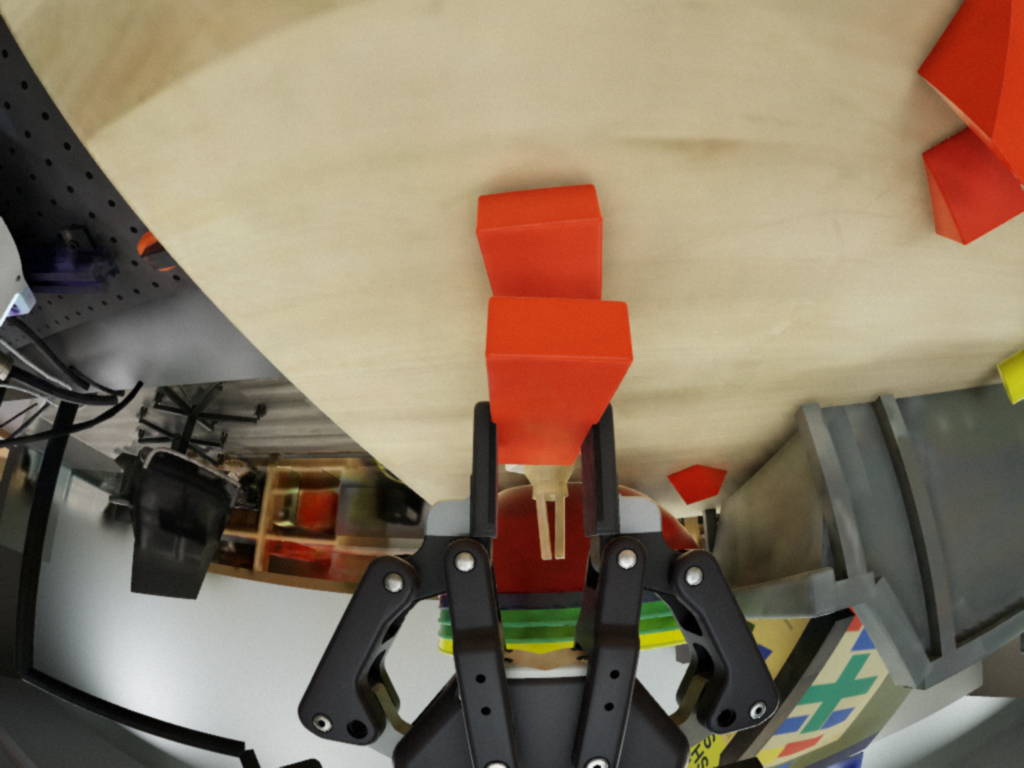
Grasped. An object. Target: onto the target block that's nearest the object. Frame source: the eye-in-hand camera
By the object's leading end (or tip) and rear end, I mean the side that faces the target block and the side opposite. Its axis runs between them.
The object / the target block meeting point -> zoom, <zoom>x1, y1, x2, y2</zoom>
<zoom>380, 120, 800, 540</zoom>
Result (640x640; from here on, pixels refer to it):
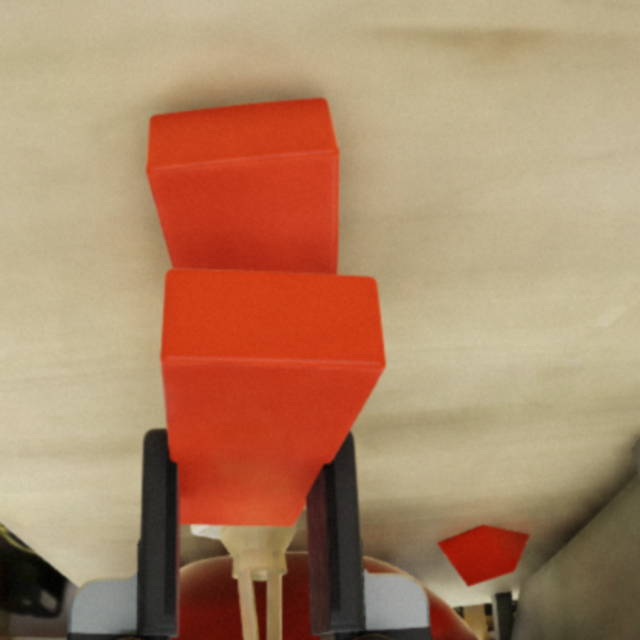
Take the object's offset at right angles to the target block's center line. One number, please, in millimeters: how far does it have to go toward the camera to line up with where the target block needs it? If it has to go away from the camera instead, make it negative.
+4.1 mm
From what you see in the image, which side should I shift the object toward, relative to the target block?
The right
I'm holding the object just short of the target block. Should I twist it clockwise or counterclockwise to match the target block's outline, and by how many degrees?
Counterclockwise, 9 degrees.
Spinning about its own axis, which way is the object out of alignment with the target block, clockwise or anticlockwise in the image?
It's out clockwise.
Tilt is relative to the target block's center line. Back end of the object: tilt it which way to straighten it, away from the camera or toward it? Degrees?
Toward the camera, 5°
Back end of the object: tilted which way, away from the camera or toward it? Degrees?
Away from the camera, 5°
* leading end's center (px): [249, 399]
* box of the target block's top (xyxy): [141, 149, 343, 433]
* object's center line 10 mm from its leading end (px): [249, 448]
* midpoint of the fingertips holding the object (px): [245, 441]
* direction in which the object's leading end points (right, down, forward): [0.02, -0.92, 0.40]
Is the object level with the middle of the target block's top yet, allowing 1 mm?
no
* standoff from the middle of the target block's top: 13.5 mm
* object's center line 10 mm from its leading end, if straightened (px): [251, 446]
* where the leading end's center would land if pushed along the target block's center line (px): [246, 341]
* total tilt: 6°
